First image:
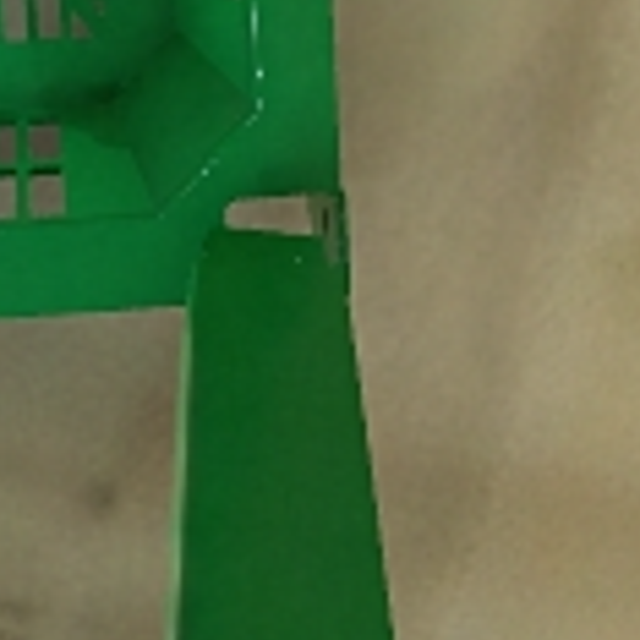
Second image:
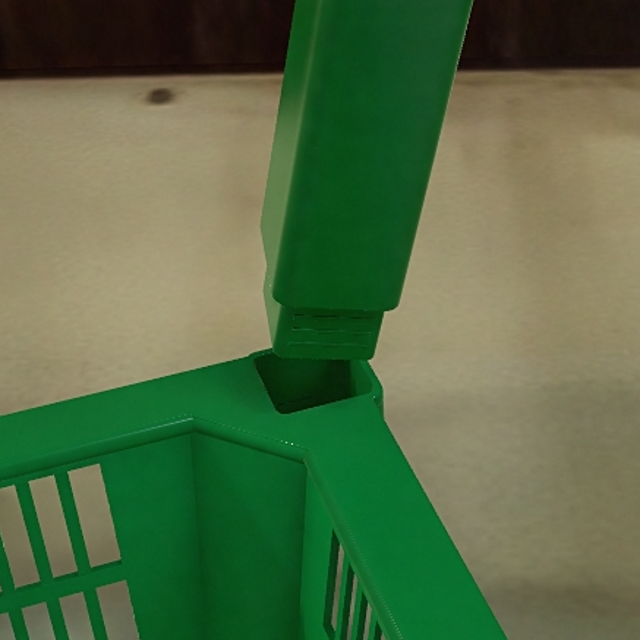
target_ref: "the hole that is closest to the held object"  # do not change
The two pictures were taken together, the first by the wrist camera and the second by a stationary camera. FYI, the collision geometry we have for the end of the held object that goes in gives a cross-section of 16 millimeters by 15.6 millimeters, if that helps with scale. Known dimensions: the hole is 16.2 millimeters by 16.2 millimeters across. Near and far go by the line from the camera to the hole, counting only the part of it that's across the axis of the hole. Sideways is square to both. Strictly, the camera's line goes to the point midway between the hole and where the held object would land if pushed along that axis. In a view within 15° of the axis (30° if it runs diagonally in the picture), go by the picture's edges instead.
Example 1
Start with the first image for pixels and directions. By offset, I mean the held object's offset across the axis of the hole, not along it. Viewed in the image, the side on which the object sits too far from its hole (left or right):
Left
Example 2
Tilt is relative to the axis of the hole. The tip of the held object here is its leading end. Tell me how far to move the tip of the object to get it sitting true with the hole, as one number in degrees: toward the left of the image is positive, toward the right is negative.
11°
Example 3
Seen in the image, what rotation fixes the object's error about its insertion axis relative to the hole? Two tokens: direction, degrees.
anticlockwise 10
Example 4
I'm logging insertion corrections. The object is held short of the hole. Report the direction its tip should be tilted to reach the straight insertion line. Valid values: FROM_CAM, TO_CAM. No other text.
FROM_CAM
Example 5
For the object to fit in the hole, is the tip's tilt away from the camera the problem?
No
